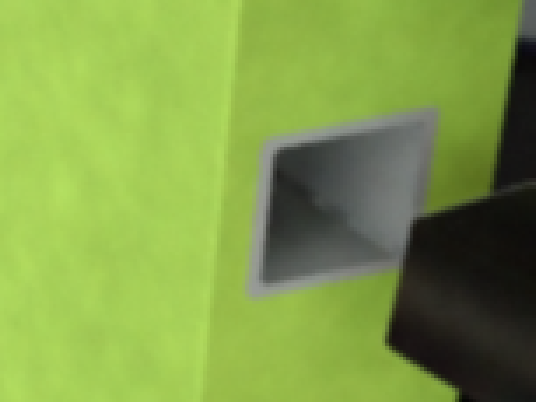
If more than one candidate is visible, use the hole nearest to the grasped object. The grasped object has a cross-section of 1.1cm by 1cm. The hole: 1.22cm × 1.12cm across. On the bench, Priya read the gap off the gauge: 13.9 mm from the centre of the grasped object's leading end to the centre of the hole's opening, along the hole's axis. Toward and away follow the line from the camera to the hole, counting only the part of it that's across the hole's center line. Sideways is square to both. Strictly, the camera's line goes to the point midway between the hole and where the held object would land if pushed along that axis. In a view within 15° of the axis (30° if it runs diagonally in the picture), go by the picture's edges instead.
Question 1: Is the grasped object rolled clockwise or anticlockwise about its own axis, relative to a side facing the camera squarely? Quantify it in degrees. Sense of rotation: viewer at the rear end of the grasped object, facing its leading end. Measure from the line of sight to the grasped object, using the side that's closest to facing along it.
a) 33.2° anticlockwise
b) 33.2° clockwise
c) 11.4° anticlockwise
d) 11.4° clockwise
a

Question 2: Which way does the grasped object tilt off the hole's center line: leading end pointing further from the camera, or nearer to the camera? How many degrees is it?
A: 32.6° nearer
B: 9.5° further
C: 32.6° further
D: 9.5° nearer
D

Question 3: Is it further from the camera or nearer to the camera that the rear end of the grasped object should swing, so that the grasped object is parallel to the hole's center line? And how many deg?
9.5° nearer

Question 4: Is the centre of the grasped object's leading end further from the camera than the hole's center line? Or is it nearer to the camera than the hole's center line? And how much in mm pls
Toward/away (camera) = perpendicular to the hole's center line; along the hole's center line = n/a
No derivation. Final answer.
3.5 mm nearer

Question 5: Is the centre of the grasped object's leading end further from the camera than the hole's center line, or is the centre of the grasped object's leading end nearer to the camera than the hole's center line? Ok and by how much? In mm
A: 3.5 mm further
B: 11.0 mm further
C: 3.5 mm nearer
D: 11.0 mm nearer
C

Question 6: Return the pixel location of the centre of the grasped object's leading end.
[456, 263]

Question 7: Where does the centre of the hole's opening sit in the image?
[341, 203]

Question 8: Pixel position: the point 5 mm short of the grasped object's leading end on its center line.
[523, 299]

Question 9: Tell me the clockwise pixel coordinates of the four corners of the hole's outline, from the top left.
[274, 149], [425, 120], [405, 256], [259, 286]

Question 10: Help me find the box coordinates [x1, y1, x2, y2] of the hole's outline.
[259, 120, 425, 286]

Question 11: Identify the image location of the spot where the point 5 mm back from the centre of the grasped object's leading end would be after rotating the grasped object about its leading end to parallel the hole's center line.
[514, 298]

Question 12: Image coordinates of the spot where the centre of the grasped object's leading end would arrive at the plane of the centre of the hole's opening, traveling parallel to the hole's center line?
[316, 178]

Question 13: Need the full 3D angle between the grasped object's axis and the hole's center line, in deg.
10.0
